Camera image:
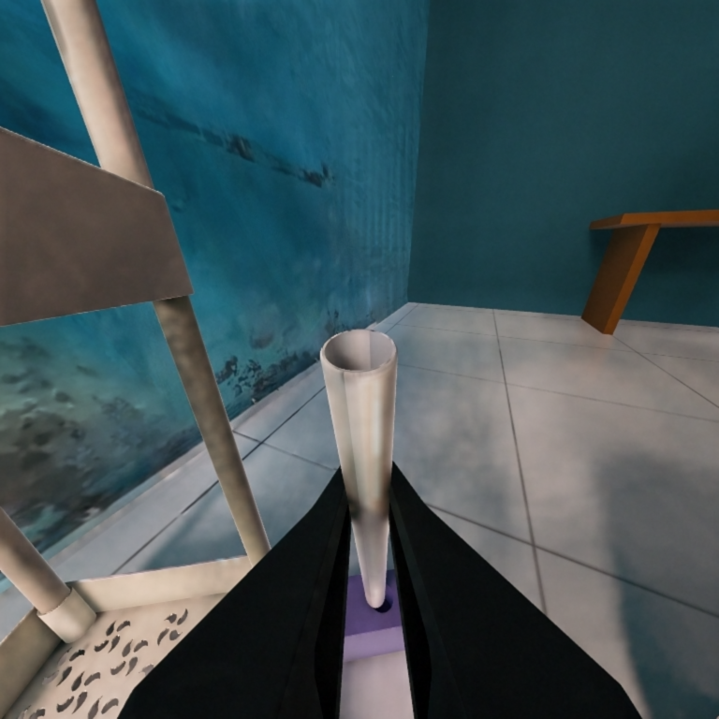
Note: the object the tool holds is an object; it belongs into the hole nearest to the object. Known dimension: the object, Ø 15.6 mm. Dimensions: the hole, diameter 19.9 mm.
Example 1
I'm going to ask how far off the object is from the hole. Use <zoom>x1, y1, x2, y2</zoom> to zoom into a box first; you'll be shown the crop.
<zoom>310, 540, 420, 650</zoom>
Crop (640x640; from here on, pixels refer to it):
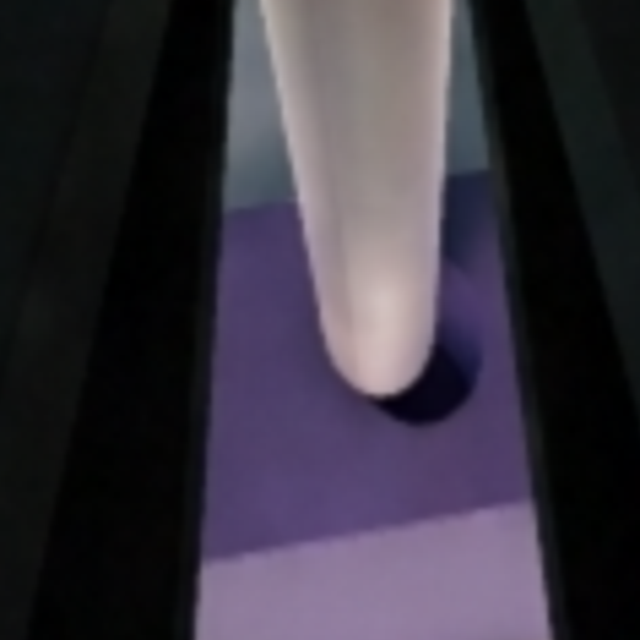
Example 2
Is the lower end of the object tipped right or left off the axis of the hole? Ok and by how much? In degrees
1° right
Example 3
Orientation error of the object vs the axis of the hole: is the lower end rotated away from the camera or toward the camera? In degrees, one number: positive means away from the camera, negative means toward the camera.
14
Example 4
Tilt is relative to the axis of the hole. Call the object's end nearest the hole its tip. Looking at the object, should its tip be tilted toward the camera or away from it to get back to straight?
toward
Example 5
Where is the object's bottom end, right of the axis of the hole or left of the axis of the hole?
left
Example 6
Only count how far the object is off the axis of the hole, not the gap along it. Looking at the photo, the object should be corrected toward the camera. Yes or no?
No
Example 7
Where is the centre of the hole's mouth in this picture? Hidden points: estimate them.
[414, 330]
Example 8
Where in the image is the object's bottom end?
[378, 316]
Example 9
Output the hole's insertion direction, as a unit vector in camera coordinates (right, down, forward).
[0.00, 0.91, 0.41]
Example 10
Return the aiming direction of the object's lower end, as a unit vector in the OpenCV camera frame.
[0.05, 0.79, 0.61]
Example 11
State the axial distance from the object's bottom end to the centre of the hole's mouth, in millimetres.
5.4
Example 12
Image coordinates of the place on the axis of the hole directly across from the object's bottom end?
[415, 310]
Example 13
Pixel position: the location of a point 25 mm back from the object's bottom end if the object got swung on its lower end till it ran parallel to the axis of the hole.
[382, 218]
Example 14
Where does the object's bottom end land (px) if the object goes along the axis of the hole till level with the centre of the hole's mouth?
[377, 336]
